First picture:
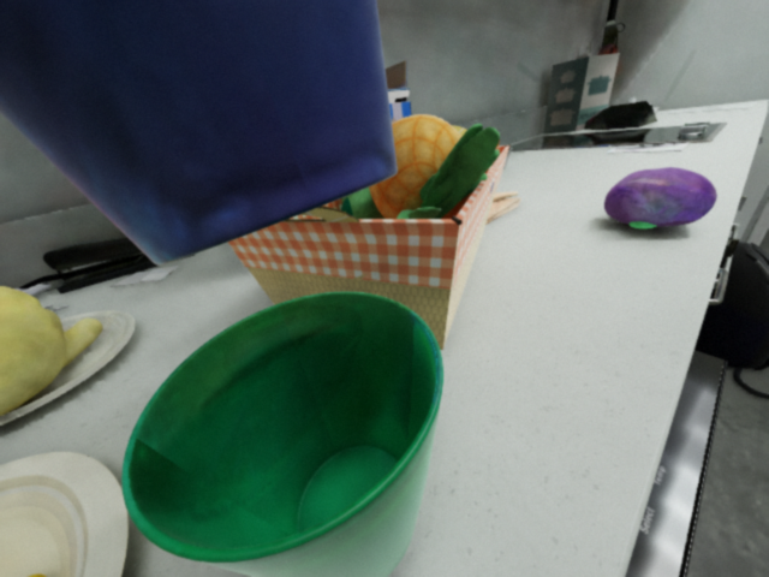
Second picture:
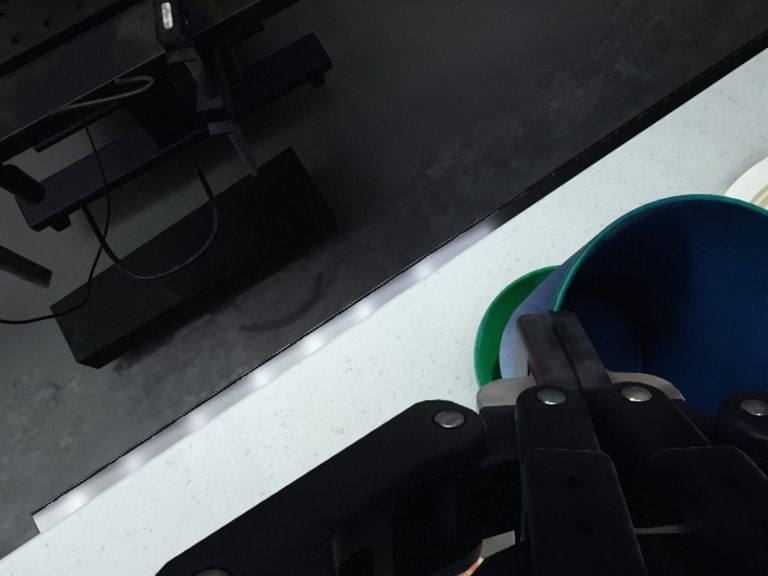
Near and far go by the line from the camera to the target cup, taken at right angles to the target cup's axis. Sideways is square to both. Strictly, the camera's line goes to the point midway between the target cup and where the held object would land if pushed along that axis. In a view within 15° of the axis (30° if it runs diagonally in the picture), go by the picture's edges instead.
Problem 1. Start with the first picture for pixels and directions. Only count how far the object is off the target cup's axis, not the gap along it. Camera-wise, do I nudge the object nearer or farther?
nearer
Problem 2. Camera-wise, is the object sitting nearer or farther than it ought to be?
farther
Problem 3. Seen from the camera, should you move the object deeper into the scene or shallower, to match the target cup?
Shallower
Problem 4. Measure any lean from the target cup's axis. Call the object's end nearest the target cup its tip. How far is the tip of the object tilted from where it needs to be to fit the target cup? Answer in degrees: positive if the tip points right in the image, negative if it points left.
+7°
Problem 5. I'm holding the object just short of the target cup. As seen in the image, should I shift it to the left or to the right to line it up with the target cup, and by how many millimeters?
To the left, 10.4 mm
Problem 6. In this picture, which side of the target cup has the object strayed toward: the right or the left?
It has strayed toward the right.
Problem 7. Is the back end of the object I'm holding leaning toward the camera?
No.
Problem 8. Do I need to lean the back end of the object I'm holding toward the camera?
Yes.
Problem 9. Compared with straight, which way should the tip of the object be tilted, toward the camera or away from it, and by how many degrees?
Away from the camera, 12°
